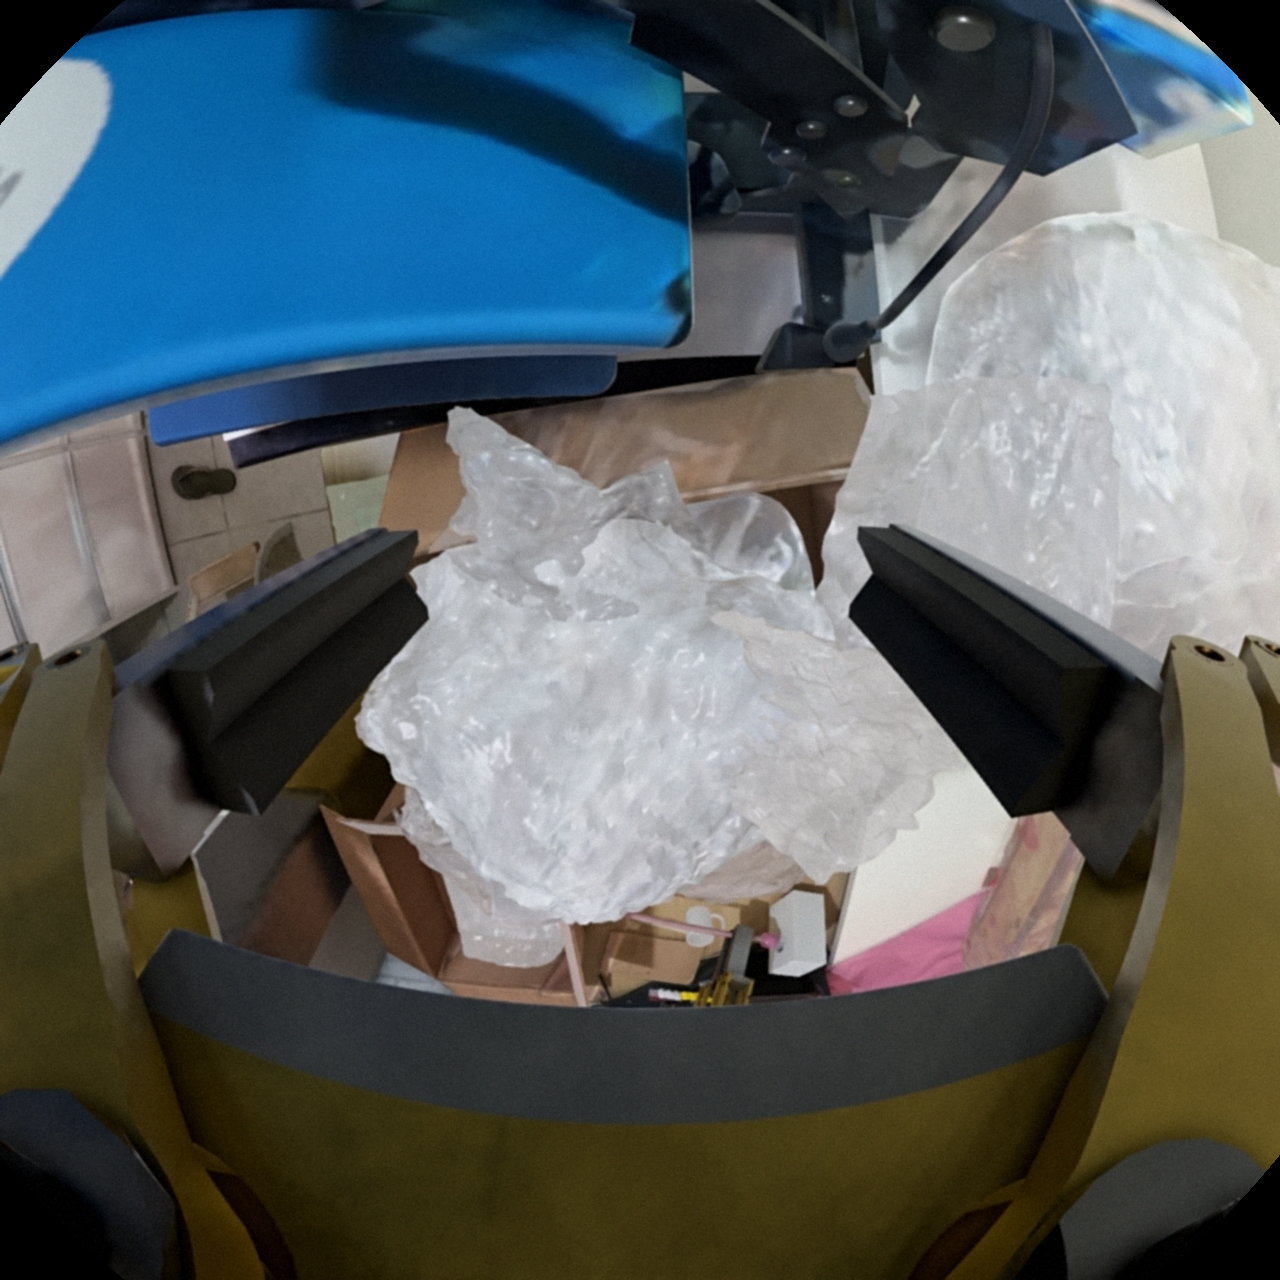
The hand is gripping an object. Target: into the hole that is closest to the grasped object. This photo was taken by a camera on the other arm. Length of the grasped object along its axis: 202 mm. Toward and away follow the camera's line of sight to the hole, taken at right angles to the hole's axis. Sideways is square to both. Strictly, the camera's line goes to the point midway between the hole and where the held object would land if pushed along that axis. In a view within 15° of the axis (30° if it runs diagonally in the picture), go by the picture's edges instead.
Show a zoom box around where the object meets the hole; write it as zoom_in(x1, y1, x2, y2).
zoom_in(700, 890, 800, 990)
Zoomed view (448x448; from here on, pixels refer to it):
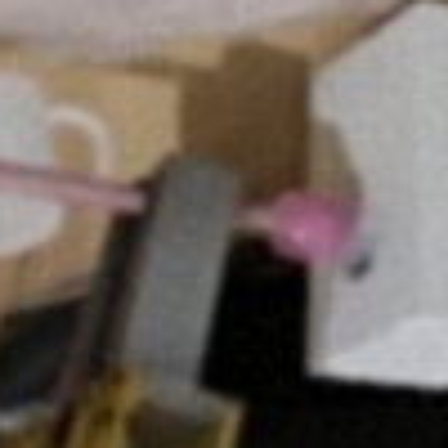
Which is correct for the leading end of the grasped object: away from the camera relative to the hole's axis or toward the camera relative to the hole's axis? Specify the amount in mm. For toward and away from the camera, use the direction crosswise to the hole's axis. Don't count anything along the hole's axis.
Unclear from this view: probably between 1.0 mm toward and 11.0 mm away. I'd look again from closer, or from another side.
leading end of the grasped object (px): (347, 232)
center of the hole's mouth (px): (359, 245)
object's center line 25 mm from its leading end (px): (267, 221)
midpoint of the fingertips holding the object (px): (177, 192)
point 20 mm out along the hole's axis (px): (295, 236)
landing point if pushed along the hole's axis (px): (359, 234)
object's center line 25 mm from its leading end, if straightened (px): (266, 221)
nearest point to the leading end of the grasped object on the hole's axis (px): (346, 243)
